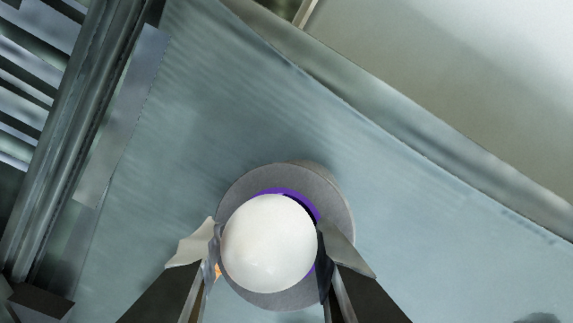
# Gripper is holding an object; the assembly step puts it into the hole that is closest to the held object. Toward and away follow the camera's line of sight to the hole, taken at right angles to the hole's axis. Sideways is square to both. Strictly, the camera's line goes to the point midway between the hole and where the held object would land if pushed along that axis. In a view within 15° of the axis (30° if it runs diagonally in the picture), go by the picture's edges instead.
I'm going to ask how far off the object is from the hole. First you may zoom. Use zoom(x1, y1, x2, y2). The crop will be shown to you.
zoom(210, 160, 360, 310)
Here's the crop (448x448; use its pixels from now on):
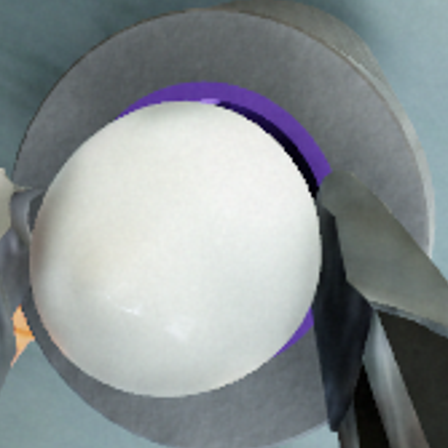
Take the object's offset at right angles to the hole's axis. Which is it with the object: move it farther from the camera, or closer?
Move it farther from the camera, 2.1 mm.
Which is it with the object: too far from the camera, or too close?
Too close to the camera, 2.1 mm.
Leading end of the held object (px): [187, 238]
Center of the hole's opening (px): [203, 223]
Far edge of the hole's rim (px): [94, 265]
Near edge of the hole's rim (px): [318, 179]
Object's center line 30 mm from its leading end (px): [110, 283]
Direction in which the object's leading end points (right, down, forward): [0.24, 0.08, 0.97]
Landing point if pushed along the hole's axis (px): [217, 226]
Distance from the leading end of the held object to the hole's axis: 2.4 mm
